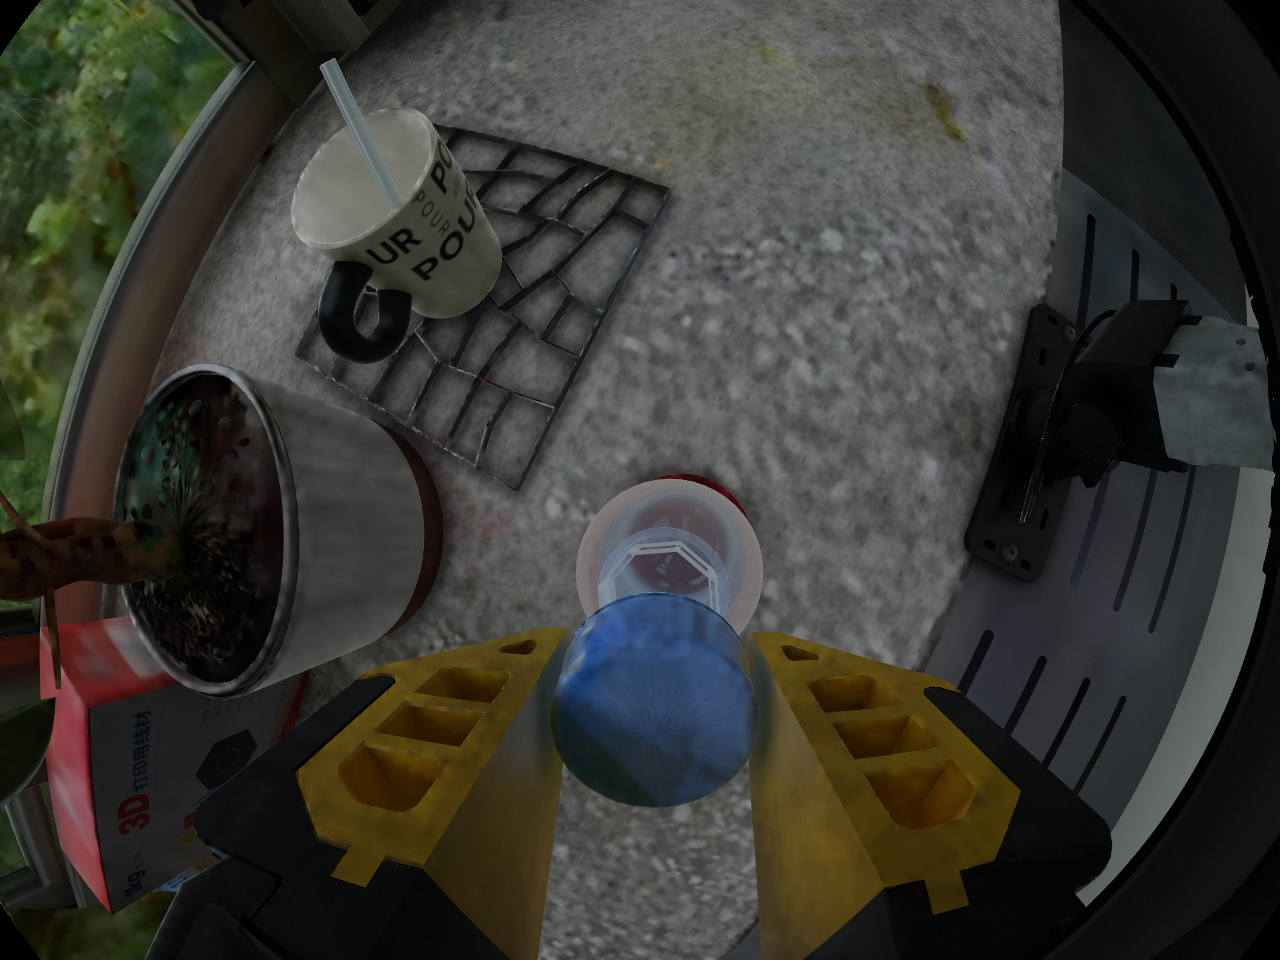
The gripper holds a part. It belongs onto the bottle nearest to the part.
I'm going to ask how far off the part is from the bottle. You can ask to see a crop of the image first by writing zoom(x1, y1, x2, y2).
zoom(450, 510, 820, 880)
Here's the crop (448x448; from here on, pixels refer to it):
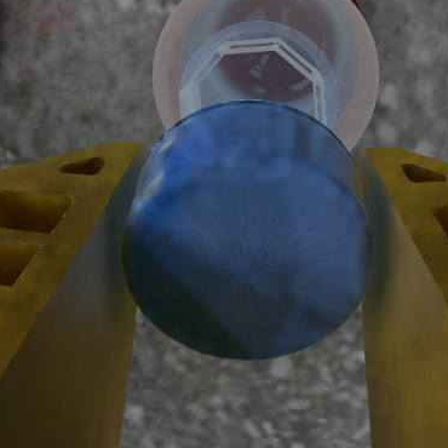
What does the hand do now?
Swing the part's back end 3 deg left and 10 deg up in the image, pivoting on its leading end. Shift the part 1 mm left and 9 mm up in the image. Then guide it straight on.
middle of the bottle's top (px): (252,117)
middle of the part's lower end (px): (249,201)
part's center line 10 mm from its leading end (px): (248,235)
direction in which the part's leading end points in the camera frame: [0.04, -0.10, 0.99]
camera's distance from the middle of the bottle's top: 11.0 cm
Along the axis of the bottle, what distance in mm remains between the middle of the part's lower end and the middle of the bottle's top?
Hard to tell from nearly end-on: probably 10 to 22 mm. A look from the side would settle it.
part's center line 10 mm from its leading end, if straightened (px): (244,223)
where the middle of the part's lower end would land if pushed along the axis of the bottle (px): (255,170)
